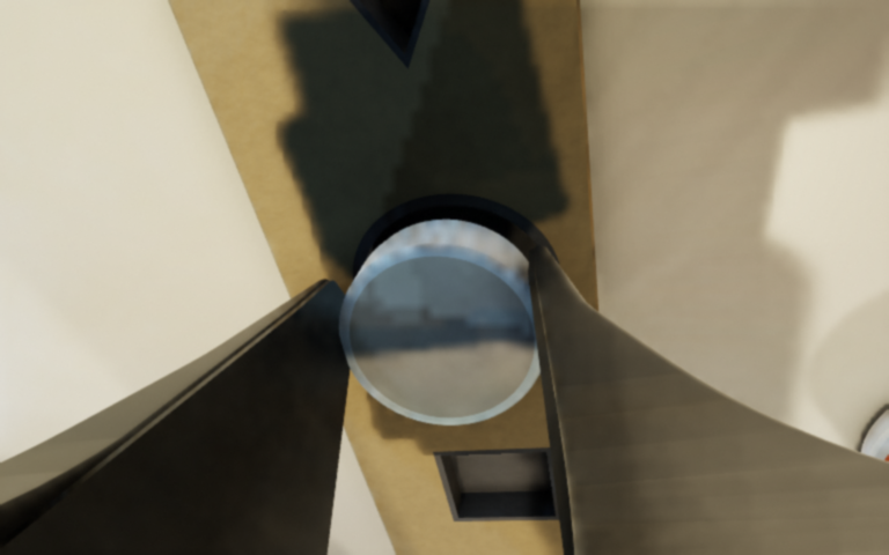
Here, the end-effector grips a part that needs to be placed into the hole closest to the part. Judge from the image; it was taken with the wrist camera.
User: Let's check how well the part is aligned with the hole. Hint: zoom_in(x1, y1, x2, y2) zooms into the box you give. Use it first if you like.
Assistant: zoom_in(290, 150, 650, 510)
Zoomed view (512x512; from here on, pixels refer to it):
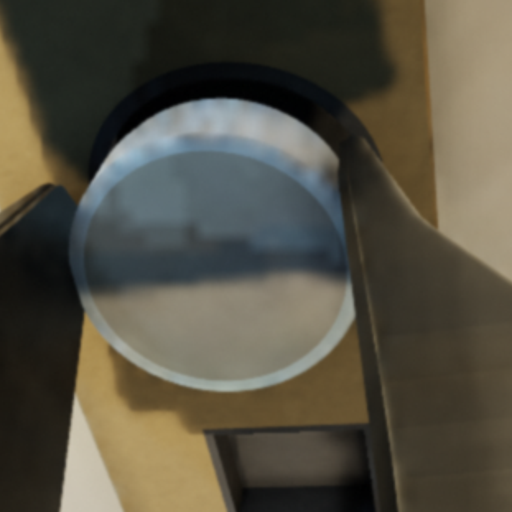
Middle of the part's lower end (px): [226, 222]
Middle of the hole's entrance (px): [235, 194]
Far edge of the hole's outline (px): [220, 290]
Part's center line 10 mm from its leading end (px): [217, 256]
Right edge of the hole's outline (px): [366, 214]
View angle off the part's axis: 28°
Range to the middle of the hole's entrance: 14.0 cm
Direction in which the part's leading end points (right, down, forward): [0.13, -0.42, 0.90]
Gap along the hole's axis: 10 mm
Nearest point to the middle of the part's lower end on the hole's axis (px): [228, 236]
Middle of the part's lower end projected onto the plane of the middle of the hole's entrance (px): [232, 180]

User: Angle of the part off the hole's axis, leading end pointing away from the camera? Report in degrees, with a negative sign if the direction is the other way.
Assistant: 11

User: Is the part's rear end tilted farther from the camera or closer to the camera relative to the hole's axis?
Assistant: Closer

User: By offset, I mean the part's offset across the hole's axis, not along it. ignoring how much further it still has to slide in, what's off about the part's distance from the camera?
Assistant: it's too close

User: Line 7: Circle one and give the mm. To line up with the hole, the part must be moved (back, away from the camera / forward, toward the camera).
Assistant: Back, away from the camera, 3 mm

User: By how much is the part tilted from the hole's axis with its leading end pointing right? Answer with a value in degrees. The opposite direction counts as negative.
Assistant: 3

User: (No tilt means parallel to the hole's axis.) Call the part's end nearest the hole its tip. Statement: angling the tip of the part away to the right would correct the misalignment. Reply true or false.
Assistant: false
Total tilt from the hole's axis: 11°
